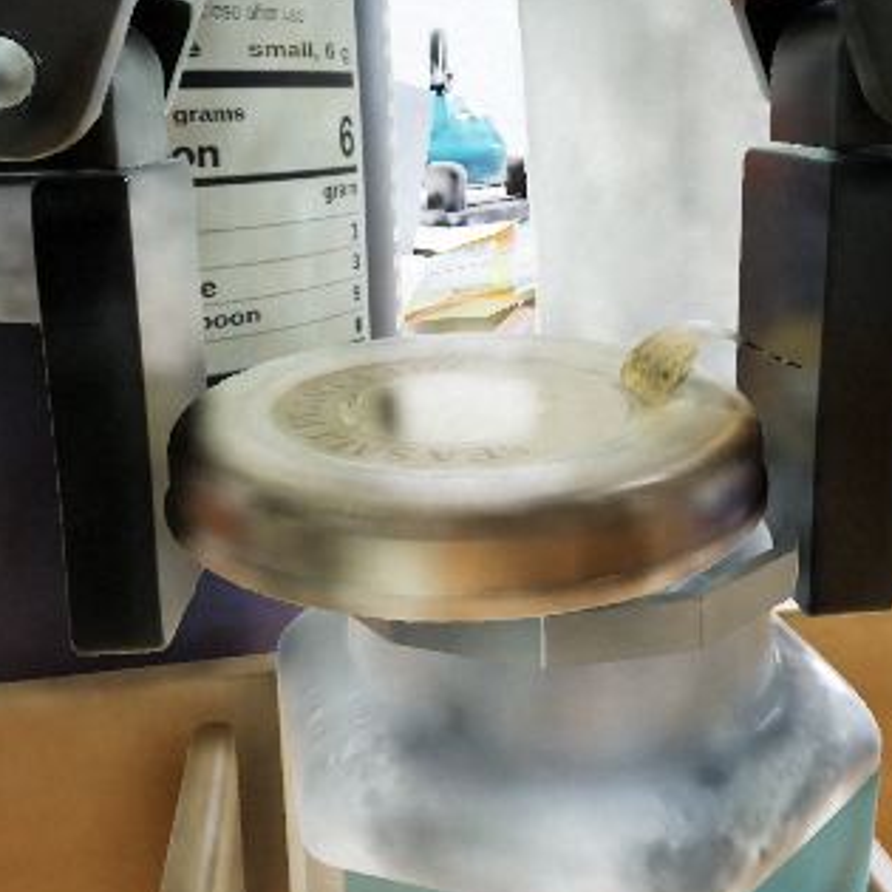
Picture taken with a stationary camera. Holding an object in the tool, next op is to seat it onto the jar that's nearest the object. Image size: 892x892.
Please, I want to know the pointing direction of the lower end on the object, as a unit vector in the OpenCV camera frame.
[0.02, 0.99, 0.16]
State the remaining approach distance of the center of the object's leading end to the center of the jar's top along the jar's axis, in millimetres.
3 mm
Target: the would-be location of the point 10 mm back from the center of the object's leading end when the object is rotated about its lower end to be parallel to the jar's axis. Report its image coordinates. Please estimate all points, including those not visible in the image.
[464, 361]
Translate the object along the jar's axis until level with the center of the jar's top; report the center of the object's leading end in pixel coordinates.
[468, 507]
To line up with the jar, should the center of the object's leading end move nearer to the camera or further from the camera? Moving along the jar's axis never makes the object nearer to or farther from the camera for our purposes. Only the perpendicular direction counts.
further
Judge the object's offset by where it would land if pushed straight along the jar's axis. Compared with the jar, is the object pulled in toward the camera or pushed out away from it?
Pulled in
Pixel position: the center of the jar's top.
[550, 491]
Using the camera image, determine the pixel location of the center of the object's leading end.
[467, 474]
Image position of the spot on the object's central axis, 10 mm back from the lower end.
[465, 361]
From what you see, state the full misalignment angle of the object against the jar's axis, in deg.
1 degree
